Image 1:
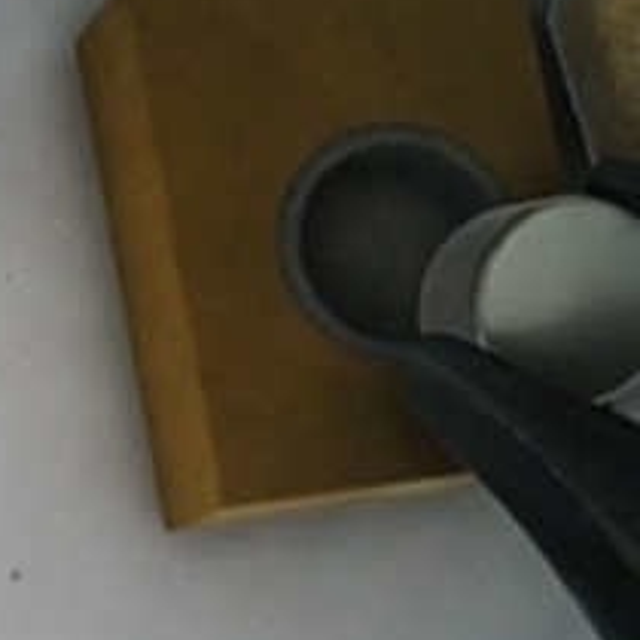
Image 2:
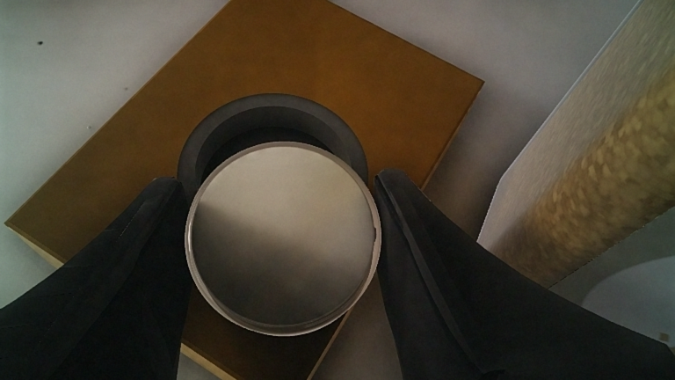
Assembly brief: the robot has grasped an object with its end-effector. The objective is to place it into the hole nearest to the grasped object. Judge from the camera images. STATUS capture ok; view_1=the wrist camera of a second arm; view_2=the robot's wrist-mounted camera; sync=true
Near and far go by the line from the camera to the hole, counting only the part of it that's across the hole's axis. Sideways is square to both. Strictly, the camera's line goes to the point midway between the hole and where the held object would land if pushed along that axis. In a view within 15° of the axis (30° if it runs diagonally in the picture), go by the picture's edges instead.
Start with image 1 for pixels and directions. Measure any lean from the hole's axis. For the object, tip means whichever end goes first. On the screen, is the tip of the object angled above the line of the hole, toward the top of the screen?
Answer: Yes
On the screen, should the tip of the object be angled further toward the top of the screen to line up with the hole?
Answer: No
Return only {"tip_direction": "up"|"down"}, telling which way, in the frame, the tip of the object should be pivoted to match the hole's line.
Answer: {"tip_direction": "down"}
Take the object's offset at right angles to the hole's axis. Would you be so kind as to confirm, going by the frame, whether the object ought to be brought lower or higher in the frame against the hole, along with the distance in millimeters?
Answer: Higher, 22 mm
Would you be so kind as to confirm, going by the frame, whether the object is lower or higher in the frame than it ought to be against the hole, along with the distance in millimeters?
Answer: Lower, 22 mm
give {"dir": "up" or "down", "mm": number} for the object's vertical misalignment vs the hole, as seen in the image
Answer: {"dir": "down", "mm": 22}
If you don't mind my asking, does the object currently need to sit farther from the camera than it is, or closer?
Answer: closer
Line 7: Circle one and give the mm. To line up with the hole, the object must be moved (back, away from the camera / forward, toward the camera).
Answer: Forward, toward the camera, 8 mm
